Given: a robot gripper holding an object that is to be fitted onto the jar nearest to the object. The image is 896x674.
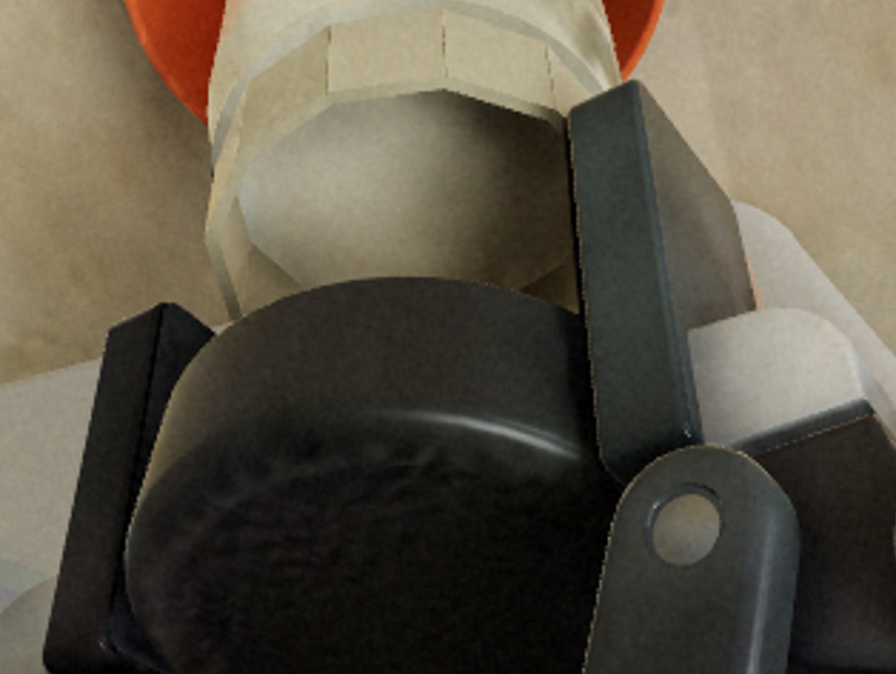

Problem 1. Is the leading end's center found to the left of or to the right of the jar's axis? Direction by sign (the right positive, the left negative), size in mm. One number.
0.1

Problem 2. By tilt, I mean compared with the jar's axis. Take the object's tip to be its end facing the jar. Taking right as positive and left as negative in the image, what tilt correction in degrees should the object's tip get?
-6°

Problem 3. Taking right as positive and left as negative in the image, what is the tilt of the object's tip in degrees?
6°

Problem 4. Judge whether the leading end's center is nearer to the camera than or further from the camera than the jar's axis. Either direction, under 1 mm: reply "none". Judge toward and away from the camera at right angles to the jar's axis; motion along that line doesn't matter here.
Further

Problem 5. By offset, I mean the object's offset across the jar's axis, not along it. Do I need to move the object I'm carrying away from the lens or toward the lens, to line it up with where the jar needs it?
I need to move it toward the lens.
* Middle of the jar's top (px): [421, 253]
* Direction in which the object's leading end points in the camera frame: [0.07, -0.59, 0.80]
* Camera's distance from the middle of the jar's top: 13.8 cm
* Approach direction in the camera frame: [-0.03, -0.58, 0.81]
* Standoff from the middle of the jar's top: 22.5 mm
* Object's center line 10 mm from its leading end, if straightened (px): [434, 567]
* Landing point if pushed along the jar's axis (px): [424, 298]
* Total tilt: 6°
